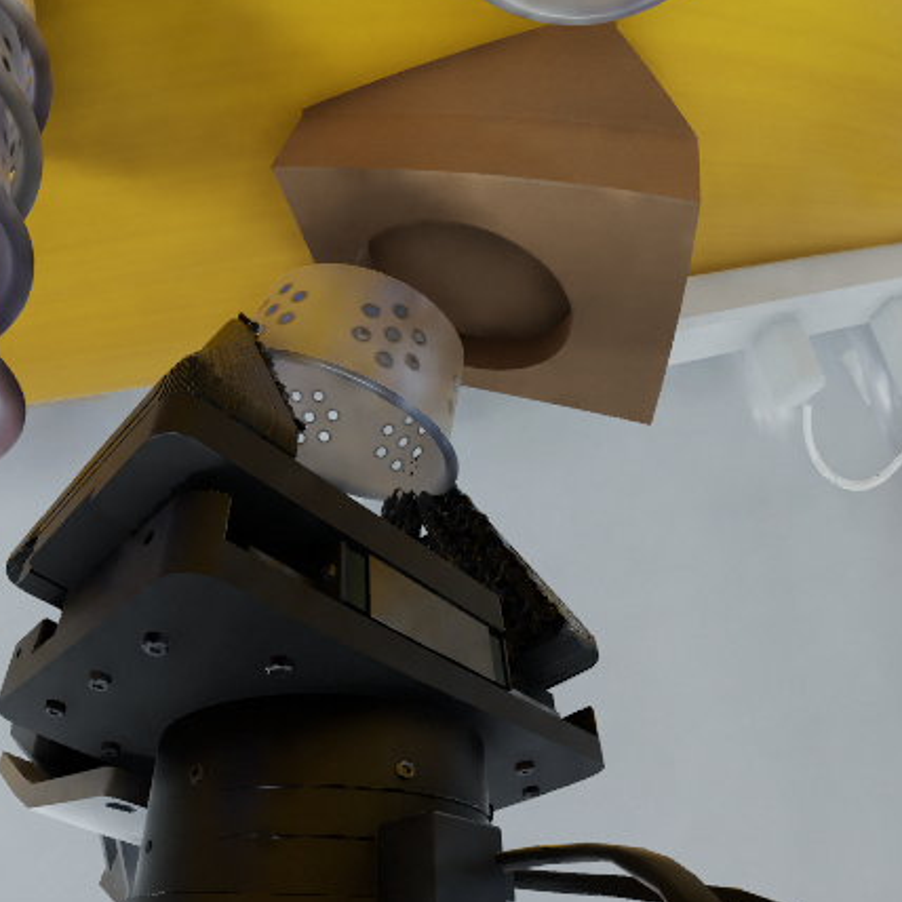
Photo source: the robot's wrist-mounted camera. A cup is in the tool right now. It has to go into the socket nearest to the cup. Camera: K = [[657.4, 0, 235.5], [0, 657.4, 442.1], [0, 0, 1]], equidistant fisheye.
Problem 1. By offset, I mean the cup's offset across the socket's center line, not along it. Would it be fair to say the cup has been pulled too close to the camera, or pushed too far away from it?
pushed

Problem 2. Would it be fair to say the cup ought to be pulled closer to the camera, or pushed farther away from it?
pulled

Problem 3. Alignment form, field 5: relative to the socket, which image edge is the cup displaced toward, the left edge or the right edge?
Left edge
